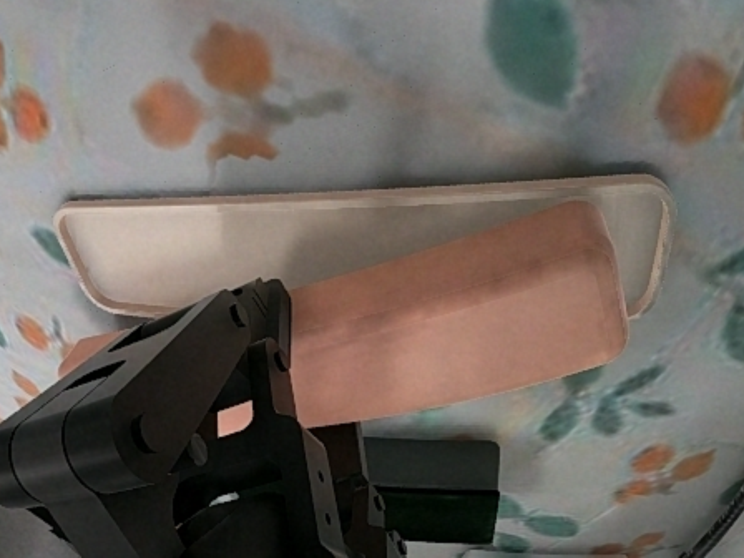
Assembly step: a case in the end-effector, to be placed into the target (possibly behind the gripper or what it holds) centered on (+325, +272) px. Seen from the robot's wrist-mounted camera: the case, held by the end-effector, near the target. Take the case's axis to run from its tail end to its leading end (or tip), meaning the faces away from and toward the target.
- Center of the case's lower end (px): [298, 347]
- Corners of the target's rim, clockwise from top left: [50, 213], [672, 188], [646, 317], [95, 307]
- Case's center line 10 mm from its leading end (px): [290, 368]
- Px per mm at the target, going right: 3.3
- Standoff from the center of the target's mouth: 0.0080 m
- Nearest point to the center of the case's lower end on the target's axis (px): [319, 289]
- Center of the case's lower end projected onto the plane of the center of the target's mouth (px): [305, 330]
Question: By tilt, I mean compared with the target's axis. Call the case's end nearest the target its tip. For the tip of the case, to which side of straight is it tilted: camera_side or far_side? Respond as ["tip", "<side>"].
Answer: ["tip", "far_side"]
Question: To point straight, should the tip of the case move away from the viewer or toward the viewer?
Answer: toward
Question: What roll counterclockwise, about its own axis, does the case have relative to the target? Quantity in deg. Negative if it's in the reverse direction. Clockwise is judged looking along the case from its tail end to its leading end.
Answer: +17
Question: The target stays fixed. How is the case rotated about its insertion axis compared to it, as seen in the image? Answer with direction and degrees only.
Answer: counterclockwise 17 degrees
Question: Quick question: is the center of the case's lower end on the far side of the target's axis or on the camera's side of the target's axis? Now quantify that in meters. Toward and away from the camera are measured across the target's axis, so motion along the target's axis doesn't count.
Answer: 0.0278 m to the far side
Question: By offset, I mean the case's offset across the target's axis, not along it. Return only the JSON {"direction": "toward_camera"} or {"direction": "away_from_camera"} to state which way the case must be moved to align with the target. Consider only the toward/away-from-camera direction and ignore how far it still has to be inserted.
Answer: {"direction": "toward_camera"}
